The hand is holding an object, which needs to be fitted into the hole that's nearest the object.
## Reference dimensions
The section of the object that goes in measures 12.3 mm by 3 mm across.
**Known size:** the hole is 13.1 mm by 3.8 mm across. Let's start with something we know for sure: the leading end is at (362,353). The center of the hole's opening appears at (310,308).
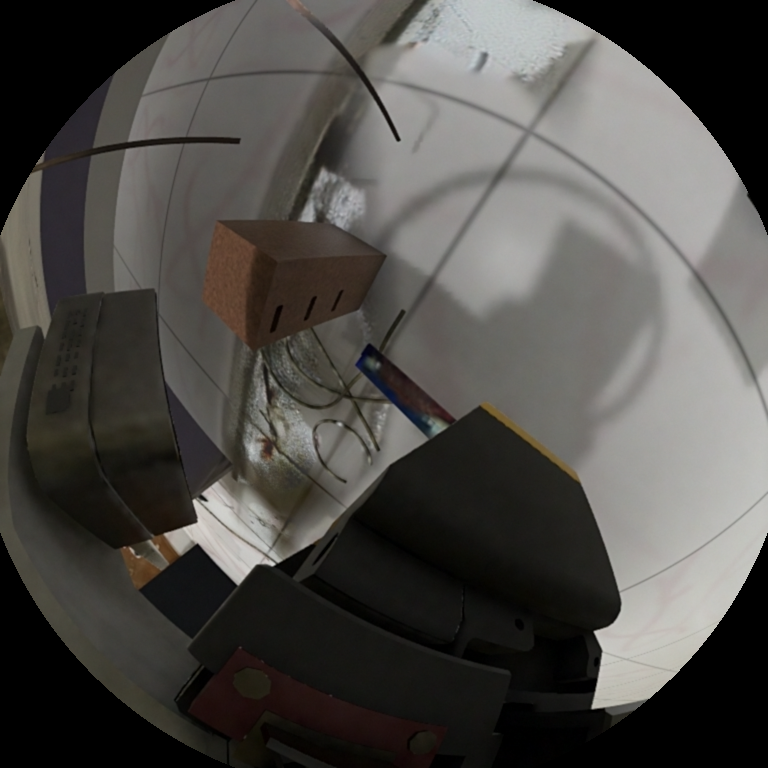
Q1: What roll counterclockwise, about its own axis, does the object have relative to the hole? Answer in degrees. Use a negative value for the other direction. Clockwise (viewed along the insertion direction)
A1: -15
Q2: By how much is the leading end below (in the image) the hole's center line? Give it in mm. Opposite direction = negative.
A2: 1.7
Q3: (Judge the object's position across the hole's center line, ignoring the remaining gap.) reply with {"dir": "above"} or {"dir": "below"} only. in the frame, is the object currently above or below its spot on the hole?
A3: {"dir": "below"}
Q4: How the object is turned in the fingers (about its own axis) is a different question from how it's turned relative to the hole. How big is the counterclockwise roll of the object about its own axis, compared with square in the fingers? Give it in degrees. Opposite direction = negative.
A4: -15
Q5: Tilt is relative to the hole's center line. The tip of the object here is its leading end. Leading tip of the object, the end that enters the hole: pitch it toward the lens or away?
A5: Toward the lens
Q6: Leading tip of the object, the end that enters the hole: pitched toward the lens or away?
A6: Away
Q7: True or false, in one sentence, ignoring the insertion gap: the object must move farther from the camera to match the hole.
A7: True, it must move farther from the camera.
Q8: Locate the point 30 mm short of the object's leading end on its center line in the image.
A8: (416,405)
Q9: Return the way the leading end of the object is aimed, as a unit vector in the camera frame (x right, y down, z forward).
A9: [-0.70, -0.67, 0.26]
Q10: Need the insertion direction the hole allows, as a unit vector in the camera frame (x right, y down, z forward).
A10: [-0.78, -0.62, 0.12]
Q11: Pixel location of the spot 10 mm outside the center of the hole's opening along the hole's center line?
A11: (326,321)
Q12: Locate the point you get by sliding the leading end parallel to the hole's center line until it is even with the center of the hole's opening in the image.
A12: (306,310)
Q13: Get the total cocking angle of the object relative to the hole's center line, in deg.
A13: 10 degrees
